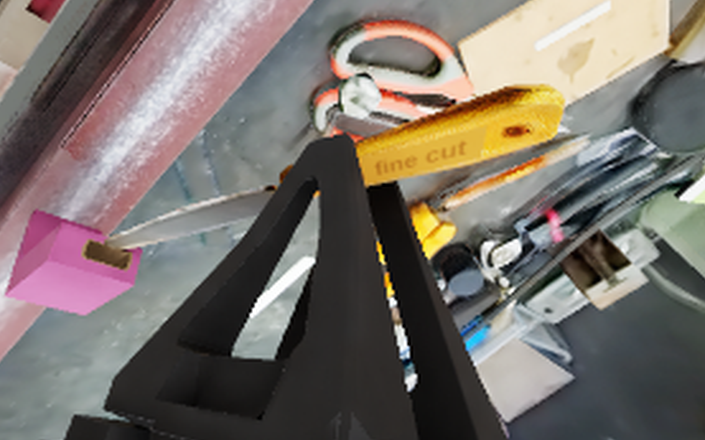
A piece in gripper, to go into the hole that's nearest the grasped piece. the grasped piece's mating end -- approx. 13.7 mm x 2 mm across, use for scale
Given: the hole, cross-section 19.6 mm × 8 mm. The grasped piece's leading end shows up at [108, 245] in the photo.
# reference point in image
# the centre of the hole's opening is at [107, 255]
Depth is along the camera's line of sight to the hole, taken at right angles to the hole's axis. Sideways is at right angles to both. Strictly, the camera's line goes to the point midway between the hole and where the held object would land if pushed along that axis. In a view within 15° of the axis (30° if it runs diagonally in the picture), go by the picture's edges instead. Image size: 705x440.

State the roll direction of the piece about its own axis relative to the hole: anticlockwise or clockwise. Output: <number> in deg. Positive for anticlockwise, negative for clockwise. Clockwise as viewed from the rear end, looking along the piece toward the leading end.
-1

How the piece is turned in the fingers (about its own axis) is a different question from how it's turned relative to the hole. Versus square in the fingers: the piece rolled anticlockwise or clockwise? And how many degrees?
1° clockwise

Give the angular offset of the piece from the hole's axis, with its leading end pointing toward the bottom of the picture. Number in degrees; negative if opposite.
-11
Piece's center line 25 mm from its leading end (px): [141, 235]
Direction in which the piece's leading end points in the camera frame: [-0.79, 0.29, 0.54]
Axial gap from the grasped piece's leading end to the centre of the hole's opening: 0.0026 m
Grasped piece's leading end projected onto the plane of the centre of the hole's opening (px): [106, 247]
